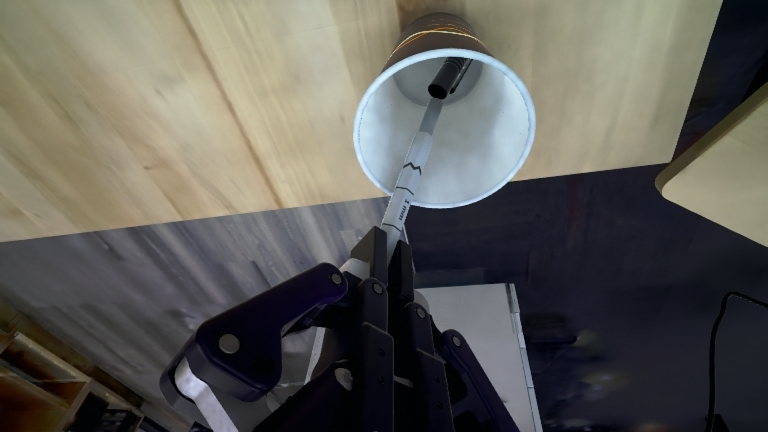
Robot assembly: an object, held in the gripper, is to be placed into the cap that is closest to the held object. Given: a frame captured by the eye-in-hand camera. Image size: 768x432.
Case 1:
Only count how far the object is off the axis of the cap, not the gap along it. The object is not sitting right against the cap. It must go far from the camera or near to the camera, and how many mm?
Near to the camera, by 3.9 mm.
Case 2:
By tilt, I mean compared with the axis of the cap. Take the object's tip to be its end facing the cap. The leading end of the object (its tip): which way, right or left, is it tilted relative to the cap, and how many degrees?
Left, 8°
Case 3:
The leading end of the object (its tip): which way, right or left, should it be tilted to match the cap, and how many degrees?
Right, 8°
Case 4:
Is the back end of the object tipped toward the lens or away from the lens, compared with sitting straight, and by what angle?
Toward the lens, 4°
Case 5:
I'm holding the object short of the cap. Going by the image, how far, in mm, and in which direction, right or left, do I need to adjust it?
2.8 mm, left
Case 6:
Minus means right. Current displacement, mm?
-2.8 mm
